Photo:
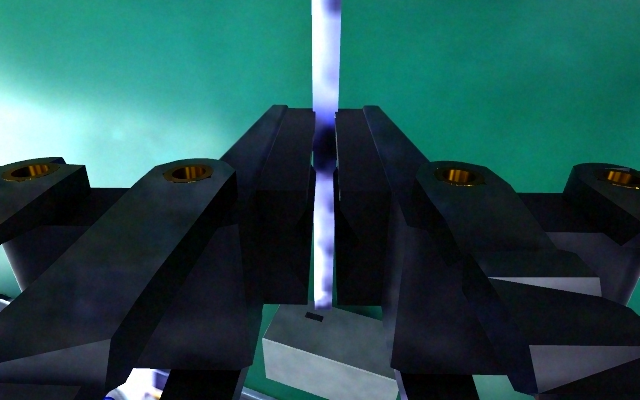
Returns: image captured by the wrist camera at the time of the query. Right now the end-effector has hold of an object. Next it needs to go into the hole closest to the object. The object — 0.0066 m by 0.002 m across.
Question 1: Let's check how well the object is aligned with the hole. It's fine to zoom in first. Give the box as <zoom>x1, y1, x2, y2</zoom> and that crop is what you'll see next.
<zoom>250, 240, 360, 350</zoom>
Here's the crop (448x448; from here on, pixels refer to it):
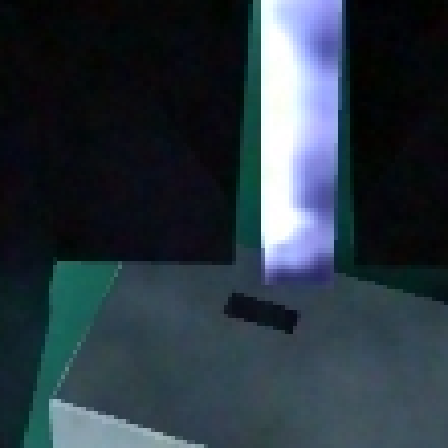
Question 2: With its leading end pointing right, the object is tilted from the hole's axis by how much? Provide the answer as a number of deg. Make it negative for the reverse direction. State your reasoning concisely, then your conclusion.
Leading end at (298, 276)
30 mm back along its center line: (301, 49)
If it were straight, that would be at (309, 50)
The difference has a component of 8.5 px left
At about 11.84 px/mm, that's 8.5 / 11.84 = 0.7 mm
Its tail end leans asin(0.7 / 30) = 1° that way, so its leading end points right
Final answer: 1
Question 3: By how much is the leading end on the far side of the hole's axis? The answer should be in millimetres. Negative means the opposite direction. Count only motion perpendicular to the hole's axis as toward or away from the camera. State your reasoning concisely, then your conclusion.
Leading end at (298, 276), hole at (261, 312)
Gap along the axis ≈ 10.9 mm
Pushed straight in, it lands at (295, 345)
Its miss has a component of 31.5 px closer to the camera
Scale that way ≈ 8.39 px/mm
Offset = 31.5 / 8.39 = 3.8 mm
Final answer: -3.8
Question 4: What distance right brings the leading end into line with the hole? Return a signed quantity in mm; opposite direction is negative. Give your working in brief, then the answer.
Leading end at (298, 276), hole at (261, 312)
Gap along the axis ≈ 10.9 mm
Pushed straight in, it lands at (295, 345)
Its miss has a component of 34.6 px right
Scale that way ≈ 9.91 px/mm
Offset = 34.6 / 9.91 = 3.5 mm
Final answer: -3.5
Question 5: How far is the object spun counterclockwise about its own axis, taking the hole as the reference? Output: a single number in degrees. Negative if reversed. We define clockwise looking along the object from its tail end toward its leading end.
16
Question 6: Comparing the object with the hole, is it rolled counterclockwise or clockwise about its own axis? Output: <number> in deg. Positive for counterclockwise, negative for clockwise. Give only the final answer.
16
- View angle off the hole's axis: 37°
